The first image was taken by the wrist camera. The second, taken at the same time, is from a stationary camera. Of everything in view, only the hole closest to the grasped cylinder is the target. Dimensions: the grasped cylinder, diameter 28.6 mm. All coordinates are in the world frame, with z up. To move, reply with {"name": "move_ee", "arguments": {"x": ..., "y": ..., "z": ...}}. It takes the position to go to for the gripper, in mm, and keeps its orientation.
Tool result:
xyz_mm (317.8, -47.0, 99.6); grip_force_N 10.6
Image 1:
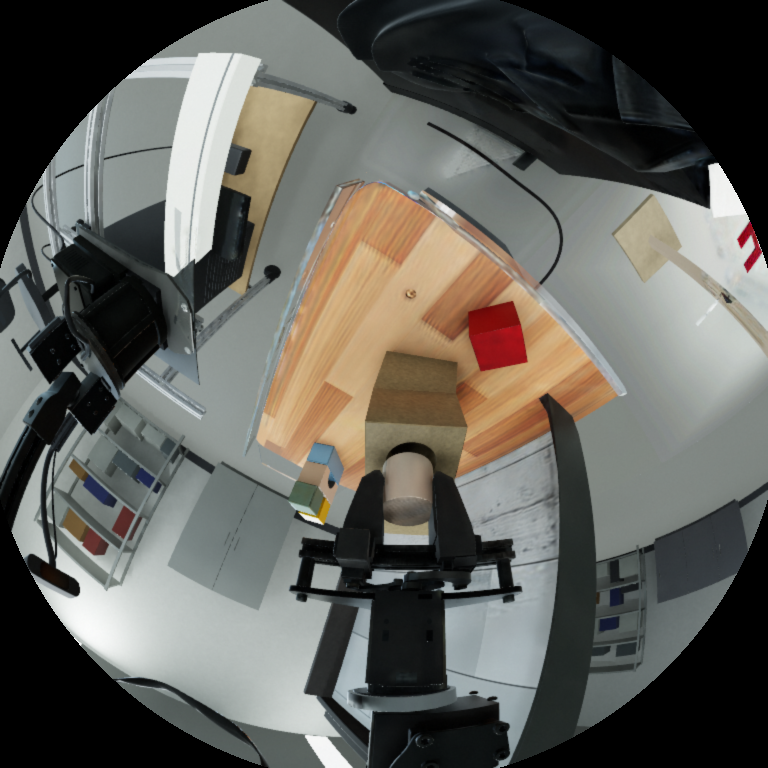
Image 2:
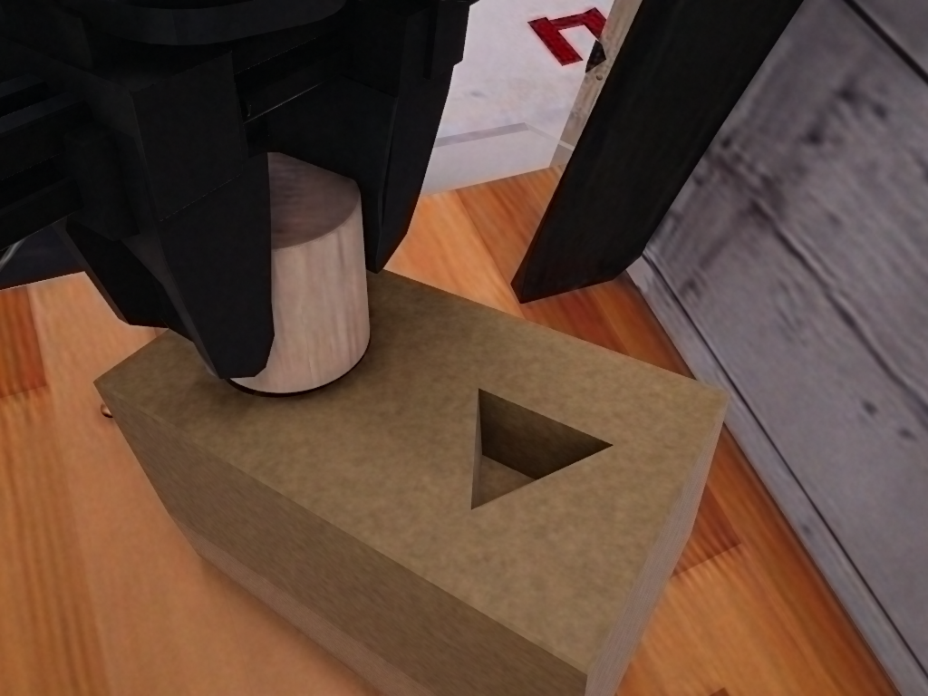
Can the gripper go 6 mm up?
{"name": "move_ee", "arguments": {"x": 317.8, "y": -47.0, "z": 105.6}}

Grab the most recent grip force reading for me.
10.6 N
